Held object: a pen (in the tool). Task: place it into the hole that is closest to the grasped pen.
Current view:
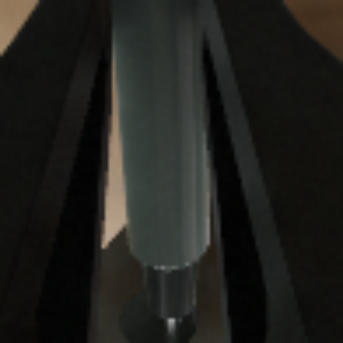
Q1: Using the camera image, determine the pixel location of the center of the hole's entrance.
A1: (159, 319)
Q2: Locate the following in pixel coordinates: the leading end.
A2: (173, 331)
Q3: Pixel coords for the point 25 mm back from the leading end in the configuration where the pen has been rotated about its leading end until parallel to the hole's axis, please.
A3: (169, 276)
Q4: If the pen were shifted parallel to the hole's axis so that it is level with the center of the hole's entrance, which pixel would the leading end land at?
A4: (173, 339)
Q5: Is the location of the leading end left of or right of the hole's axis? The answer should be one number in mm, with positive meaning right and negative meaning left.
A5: 2.4
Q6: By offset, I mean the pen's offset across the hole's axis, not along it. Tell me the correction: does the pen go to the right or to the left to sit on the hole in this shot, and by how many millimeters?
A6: To the left, 2.4 millimeters
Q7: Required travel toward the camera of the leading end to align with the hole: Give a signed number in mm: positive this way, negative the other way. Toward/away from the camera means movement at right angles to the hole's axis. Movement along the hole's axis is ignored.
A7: -4.7
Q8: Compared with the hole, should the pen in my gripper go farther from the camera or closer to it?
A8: It should go farther from the camera.
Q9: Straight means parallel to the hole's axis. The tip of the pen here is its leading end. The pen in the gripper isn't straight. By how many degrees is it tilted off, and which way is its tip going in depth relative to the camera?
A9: 19°, tip toward the camera
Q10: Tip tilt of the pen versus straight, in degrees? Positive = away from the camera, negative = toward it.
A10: -19°
